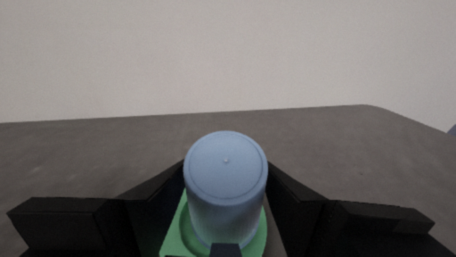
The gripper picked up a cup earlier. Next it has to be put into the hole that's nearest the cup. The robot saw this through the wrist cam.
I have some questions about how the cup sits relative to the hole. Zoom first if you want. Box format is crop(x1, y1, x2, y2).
crop(140, 67, 330, 257)
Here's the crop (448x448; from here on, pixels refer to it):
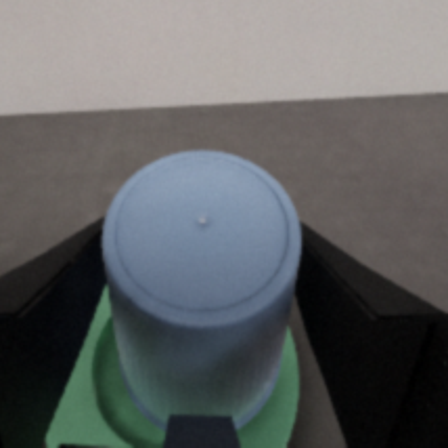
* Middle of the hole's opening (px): x=174, y=348
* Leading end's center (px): x=200, y=331
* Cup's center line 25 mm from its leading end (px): x=200, y=315
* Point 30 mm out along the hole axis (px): x=172, y=318
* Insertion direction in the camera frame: [-0.01, 0.85, 0.53]
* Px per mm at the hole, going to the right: 1.8
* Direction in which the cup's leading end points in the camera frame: [-0.02, 0.71, 0.71]
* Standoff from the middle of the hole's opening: 16.5 mm
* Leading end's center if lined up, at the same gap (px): x=173, y=332
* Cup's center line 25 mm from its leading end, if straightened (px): x=200, y=303
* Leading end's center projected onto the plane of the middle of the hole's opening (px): x=200, y=348

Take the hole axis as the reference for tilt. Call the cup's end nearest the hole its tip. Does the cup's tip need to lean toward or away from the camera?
It needs to lean toward the camera.

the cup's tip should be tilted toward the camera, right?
yes

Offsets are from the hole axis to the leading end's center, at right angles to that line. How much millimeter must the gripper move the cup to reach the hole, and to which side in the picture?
14.3 mm to the left

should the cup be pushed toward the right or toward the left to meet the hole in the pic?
toward the left
